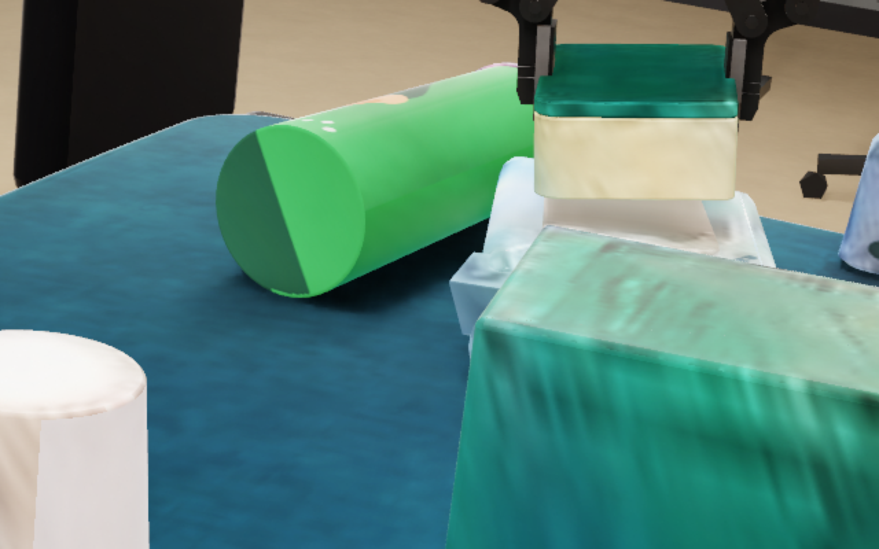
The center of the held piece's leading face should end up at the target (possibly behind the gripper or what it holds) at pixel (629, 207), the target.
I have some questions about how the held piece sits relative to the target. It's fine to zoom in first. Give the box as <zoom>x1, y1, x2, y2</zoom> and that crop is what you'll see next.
<zoom>430, 0, 800, 370</zoom>
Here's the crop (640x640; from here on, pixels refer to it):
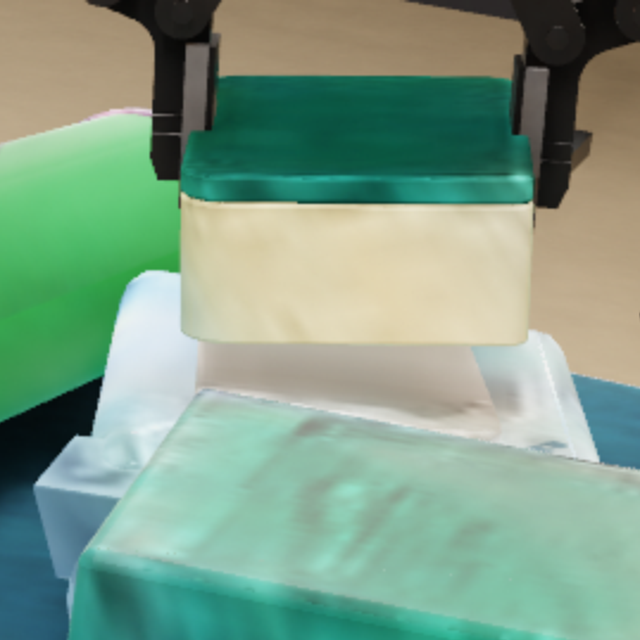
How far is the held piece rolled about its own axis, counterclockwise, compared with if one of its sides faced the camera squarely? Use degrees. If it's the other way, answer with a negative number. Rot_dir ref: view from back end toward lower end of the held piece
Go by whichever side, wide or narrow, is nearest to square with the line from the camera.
0
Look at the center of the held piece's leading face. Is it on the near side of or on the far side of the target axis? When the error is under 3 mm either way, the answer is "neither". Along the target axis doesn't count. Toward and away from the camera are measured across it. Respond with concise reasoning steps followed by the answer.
Lower end at [356, 281], target at [345, 359]
Gap along the axis ≈ 18.2 mm
Pushed straight on, it lands at [344, 358]
Its miss has a component of 0.4 px to the far side
Scale that way ≈ 1.15 px/mm
Offset = 0.4 / 1.15 = 0.3 mm
Final answer: neither
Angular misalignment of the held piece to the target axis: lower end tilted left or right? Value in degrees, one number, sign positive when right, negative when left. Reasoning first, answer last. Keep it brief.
Lower end at [356, 281]
30 mm back along its center line: [359, 152]
If it were straight, that would be at [376, 153]
The difference has a component of 17.1 px left
At about 4.5 px/mm, that's 17.1 / 4.5 = 3.8 mm
Its back end leans asin(3.8 / 30) = 7° that way, so its lower end points right
Final answer: +7
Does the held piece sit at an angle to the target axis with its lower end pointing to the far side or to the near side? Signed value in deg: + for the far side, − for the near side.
+1
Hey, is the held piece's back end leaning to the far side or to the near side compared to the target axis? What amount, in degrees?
1° to the near side
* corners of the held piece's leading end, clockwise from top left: [201, 221], [514, 226], [533, 350], [177, 343]
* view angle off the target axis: 75°
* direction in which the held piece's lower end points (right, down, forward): [0.01, 0.95, 0.31]
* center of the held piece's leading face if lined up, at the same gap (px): [357, 282]
